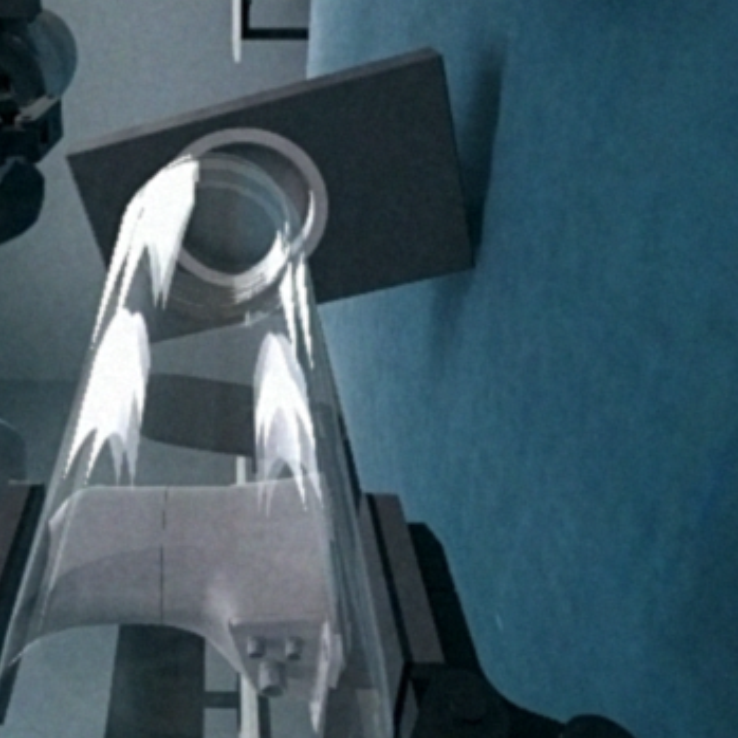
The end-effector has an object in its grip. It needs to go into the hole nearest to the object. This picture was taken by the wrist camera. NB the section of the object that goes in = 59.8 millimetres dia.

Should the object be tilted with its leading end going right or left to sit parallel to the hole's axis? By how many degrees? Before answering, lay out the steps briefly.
Leading end at [212, 220]
50 mm back along its center line: [209, 287]
If it were straight, that would be at [212, 278]
The difference has a component of 2.8 px left
At about 3.0 px/mm, that's 2.8 / 3.0 = 0.9 mm
Its tail end leans asin(0.9 / 50) = 1° that way, so its leading end points right
Answer: 1° left
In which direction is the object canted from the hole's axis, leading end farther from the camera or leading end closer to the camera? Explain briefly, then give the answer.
Leading end at [212, 220]
50 mm back along its center line: [209, 287]
If it were straight, that would be at [212, 278]
The difference has a component of 8.6 px farther from the camera
At about 2.68 px/mm, that's 8.6 / 2.68 = 3.2 mm
Its tail end leans asin(3.2 / 50) = 4° that way, so its leading end points closer to the camera
Answer: Closer
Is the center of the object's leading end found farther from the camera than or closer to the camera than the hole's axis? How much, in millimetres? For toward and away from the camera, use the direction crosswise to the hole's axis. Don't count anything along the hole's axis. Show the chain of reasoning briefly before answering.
Leading end at [212, 220], hole at [241, 211]
Gap along the axis ≈ 21.4 mm
Pushed straight in, it lands at [212, 200]
Its miss has a component of 11.4 px closer to the camera
Scale that way ≈ 2.2 px/mm
Offset = 11.4 / 2.2 = 5.2 mm
Answer: 5.2 mm closer
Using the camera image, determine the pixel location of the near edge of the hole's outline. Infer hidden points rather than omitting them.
[239, 142]
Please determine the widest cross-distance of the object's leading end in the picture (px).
148
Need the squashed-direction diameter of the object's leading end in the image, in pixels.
132
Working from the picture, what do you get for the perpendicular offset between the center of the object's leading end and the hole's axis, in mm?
13.0
